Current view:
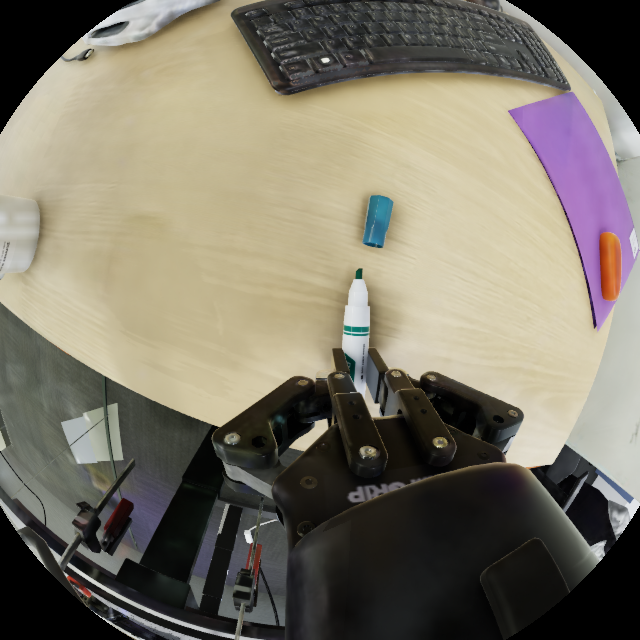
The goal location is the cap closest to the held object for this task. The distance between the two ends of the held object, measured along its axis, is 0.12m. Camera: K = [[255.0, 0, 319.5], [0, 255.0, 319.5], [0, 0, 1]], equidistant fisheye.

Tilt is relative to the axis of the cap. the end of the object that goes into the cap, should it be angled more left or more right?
right
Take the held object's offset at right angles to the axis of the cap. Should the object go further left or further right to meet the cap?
right
